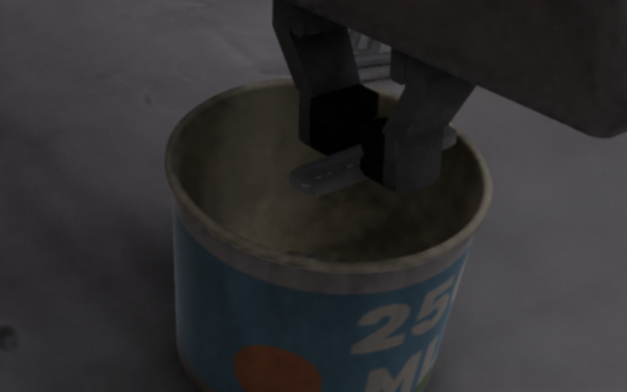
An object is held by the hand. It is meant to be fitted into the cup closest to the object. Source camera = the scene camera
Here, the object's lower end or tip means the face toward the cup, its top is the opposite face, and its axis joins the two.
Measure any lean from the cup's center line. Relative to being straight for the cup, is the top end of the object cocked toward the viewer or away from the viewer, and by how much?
Away from the viewer, 8°
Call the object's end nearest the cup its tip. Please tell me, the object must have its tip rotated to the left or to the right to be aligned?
To the left.
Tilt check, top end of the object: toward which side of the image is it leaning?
Left
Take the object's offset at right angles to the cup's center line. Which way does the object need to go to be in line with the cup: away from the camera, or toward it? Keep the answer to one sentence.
It needs to go away from the camera.
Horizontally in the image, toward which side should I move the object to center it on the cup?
The left.
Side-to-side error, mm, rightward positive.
12.8 mm
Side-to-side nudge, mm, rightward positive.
-12.8 mm
